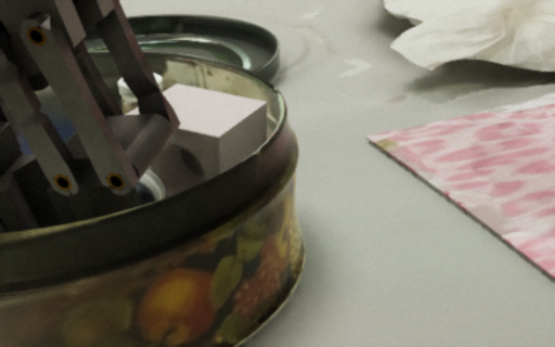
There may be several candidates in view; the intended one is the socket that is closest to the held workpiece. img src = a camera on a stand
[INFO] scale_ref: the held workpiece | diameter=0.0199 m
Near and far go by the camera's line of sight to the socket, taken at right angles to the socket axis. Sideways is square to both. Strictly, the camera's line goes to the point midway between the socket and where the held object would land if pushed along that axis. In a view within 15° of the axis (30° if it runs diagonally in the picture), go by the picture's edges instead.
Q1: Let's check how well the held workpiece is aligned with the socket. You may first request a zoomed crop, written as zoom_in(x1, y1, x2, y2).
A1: zoom_in(80, 90, 270, 280)
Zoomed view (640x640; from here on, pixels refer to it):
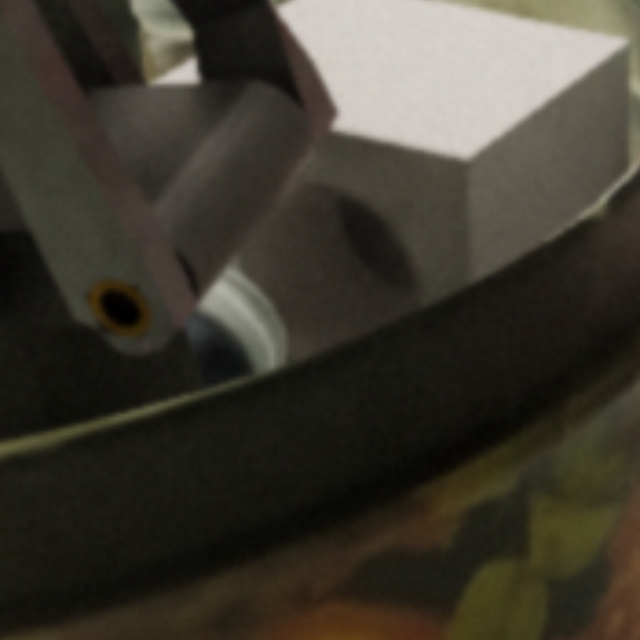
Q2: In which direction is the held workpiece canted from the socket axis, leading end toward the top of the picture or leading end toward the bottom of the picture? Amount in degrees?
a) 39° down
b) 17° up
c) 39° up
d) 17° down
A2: b
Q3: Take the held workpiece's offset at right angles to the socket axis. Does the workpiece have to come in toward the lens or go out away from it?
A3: in
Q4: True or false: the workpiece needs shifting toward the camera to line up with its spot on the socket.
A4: True
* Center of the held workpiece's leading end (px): (206, 315)
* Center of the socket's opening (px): (328, 280)
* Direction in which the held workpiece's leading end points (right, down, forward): [0.33, -0.65, 0.68]
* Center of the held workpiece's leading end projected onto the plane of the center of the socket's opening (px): (228, 299)
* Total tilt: 18°
